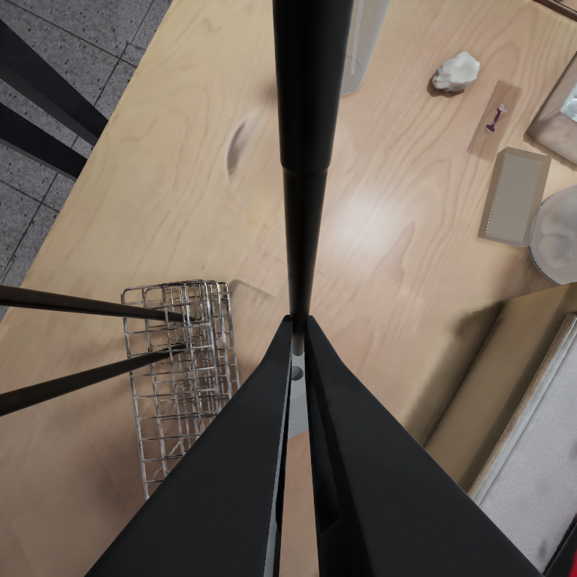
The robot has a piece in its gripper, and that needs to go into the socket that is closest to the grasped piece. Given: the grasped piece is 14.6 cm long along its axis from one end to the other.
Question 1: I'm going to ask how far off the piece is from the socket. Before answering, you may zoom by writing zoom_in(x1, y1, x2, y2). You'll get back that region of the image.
zoom_in(210, 310, 340, 440)
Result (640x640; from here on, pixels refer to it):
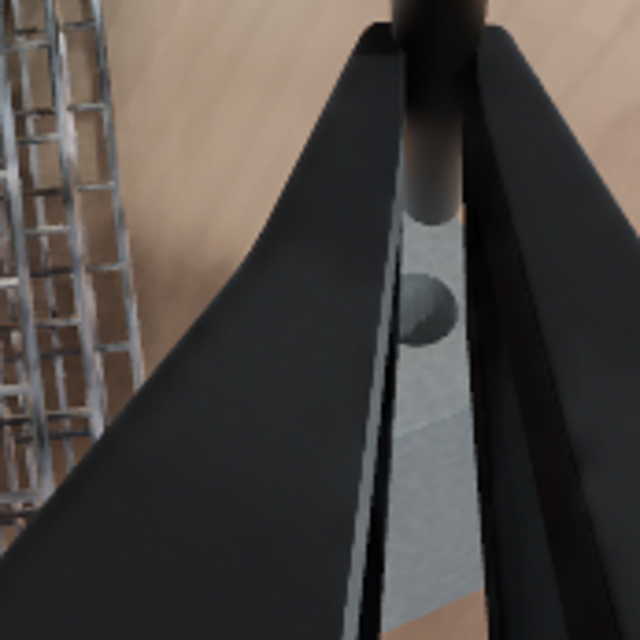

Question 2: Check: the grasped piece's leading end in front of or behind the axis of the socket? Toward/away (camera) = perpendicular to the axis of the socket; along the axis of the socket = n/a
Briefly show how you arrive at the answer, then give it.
Leading end at (431, 195), socket at (415, 308)
Gap along the axis ≈ 27.1 mm
Pushed straight in, it lands at (428, 339)
Its miss has a component of 31.0 px toward the viewer
Scale that way ≈ 6.42 px/mm
Offset = 31.0 / 6.42 = 4.8 mm
Answer: in front

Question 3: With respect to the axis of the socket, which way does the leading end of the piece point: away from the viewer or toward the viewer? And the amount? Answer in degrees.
away, 27 degrees

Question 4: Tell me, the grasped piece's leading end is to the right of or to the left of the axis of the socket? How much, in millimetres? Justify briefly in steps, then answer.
Leading end at (431, 195), socket at (415, 308)
Gap along the axis ≈ 27.1 mm
Pushed straight in, it lands at (428, 339)
Its miss has a component of 13.9 px to the right
Scale that way ≈ 7.39 px/mm
Offset = 13.9 / 7.39 = 1.9 mm
Answer: right, 1.9 mm
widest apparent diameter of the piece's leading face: 66 px
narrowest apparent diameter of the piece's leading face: 63 px
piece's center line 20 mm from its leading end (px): (434, 138)
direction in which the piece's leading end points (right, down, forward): [0.02, 0.54, 0.84]
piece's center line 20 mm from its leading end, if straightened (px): (433, 65)
